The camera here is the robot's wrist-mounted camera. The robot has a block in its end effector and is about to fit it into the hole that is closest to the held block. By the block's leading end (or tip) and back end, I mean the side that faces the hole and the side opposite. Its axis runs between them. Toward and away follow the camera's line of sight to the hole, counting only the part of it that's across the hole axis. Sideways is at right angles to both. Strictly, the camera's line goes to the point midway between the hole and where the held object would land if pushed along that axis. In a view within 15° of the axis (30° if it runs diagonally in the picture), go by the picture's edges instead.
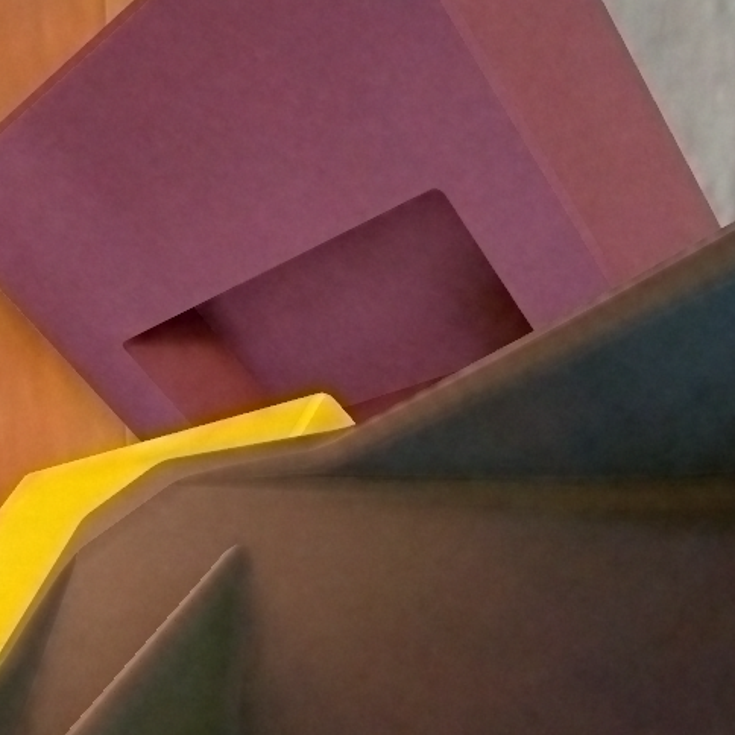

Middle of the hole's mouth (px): (324,369)
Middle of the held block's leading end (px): (231,518)
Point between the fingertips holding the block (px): (232,586)
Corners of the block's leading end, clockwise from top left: (27,469), (327,384), (500,582), (173,599)
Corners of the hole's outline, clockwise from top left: (119,343), (438,185), (580,401), (249,489)
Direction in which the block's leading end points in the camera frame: [0.44, -0.77, 0.47]
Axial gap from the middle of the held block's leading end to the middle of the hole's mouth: 33 mm
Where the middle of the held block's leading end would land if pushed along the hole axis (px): (345,342)
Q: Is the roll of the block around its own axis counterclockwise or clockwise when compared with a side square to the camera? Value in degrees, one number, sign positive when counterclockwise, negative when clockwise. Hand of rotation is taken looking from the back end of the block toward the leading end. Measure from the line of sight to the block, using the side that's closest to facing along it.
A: -27.4
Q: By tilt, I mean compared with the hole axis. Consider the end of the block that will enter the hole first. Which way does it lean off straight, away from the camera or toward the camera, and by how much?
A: Toward the camera, 5.9°
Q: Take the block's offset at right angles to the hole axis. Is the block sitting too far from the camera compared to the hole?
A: No
